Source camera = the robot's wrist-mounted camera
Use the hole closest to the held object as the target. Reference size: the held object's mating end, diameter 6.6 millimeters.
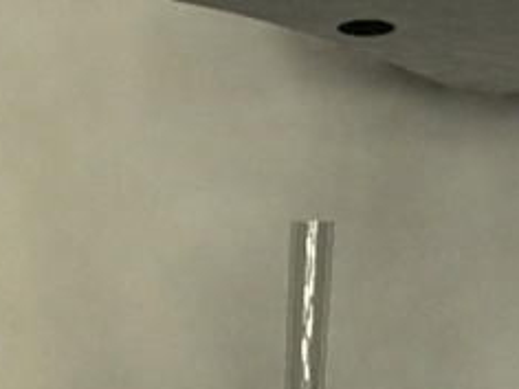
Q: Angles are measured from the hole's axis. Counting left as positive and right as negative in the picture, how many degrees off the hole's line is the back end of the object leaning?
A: 5°

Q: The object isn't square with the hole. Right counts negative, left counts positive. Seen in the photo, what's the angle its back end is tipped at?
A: 5°

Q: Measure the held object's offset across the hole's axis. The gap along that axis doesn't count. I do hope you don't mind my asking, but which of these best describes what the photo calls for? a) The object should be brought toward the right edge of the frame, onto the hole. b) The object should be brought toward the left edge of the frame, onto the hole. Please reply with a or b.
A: a
